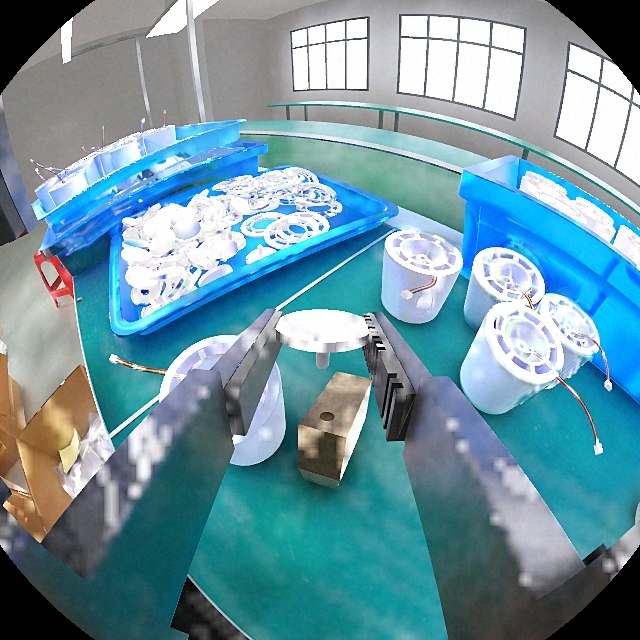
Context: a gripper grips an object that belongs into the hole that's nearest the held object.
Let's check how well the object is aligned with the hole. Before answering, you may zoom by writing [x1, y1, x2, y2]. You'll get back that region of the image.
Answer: [240, 270, 410, 440]
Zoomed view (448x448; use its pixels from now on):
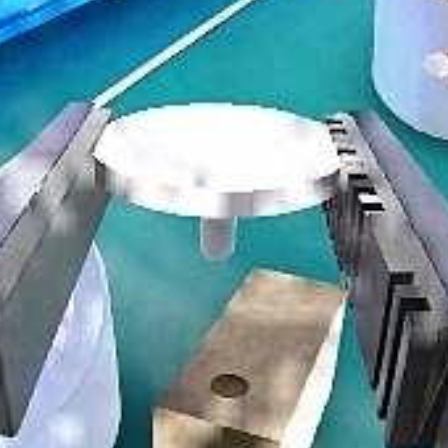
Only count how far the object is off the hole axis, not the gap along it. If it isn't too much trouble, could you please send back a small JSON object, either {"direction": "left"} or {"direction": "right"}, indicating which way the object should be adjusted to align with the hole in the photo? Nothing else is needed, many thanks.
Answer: {"direction": "right"}
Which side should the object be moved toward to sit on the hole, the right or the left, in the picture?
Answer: right
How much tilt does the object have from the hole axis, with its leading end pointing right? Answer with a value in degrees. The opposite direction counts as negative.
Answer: 2
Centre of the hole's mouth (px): [229, 385]
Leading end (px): [217, 255]
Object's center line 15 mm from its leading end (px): [220, 149]
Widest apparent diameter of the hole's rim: 39 px
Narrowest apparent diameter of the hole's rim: 24 px
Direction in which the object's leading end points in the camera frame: [-0.02, 0.95, 0.30]
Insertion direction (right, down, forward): [-0.05, 0.95, 0.31]
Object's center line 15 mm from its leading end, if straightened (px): [223, 150]
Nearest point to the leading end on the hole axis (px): [240, 256]
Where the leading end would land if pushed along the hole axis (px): [208, 385]
